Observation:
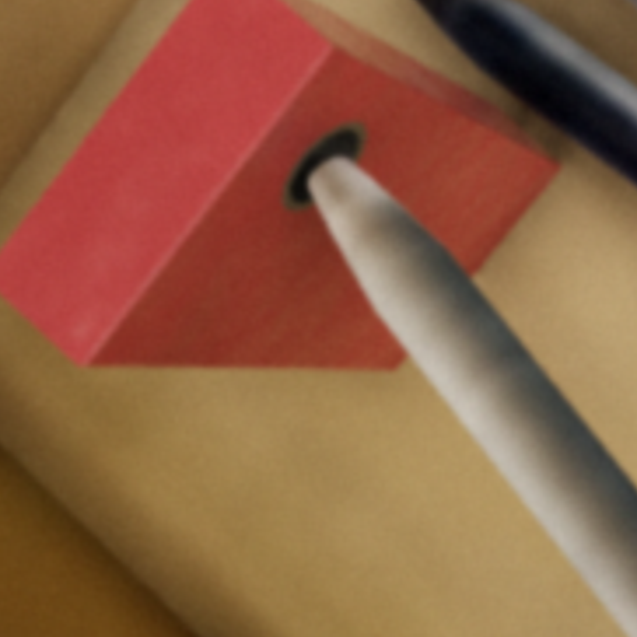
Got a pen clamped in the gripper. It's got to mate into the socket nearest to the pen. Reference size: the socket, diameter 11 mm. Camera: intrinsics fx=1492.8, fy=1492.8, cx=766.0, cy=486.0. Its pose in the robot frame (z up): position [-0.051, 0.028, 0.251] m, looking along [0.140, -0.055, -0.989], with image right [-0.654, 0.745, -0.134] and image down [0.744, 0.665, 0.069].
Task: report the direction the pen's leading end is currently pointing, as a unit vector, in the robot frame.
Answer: [-0.13, -0.98, -0.15]
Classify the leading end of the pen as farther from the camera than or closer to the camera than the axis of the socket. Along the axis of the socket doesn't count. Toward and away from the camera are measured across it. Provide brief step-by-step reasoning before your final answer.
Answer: Leading end at (329, 174), socket at (325, 166)
Gap along the axis ≈ 2.5 mm
Pushed straight in, it lands at (313, 160)
Its miss has a component of 12.8 px closer to the camera
Scale that way ≈ 3.55 px/mm
Offset = 12.8 / 3.55 = 3.6 mm
So: closer
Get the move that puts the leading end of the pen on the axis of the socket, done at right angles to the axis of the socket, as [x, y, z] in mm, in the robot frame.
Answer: [0.3, 0.0, -3.6]
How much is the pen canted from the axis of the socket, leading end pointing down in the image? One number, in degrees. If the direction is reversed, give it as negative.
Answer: -9
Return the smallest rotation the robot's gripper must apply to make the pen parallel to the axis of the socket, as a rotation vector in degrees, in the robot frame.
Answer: [-9, 0, 8]
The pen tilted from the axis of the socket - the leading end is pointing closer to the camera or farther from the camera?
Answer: farther
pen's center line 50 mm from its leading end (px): (584, 499)
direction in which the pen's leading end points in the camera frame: [-0.62, -0.76, 0.18]
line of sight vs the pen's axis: 60°
